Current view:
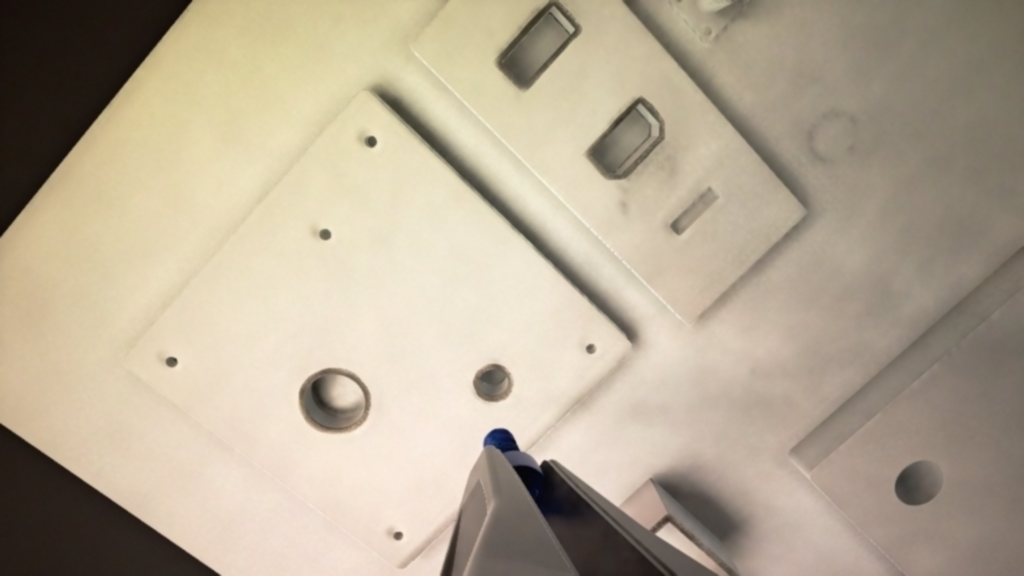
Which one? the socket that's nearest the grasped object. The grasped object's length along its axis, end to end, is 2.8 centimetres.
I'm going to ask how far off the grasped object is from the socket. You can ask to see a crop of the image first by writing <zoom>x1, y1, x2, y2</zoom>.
<zoom>420, 340, 570, 490</zoom>
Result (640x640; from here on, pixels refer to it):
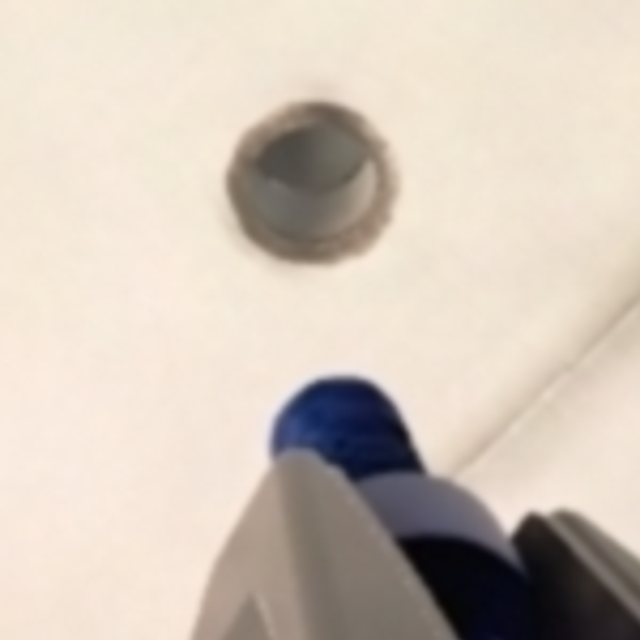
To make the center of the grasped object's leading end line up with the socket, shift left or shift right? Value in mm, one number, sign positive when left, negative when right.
0.0
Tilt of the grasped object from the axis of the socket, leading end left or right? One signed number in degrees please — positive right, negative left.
-7
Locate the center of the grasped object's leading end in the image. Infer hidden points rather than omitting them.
(335, 437)
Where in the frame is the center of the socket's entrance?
(313, 184)
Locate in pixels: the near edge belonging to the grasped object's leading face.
(328, 371)
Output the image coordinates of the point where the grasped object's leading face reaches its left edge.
(266, 447)
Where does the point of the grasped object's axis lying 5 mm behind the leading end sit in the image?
(348, 470)
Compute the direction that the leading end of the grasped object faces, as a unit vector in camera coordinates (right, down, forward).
[-0.17, -0.12, 0.98]
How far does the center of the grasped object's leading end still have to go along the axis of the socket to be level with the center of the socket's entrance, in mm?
37.5 mm
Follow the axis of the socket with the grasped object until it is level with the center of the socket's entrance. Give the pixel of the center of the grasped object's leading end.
(312, 180)
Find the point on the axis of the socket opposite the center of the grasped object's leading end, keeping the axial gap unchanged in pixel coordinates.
(335, 442)
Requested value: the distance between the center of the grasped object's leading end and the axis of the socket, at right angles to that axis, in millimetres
0.3
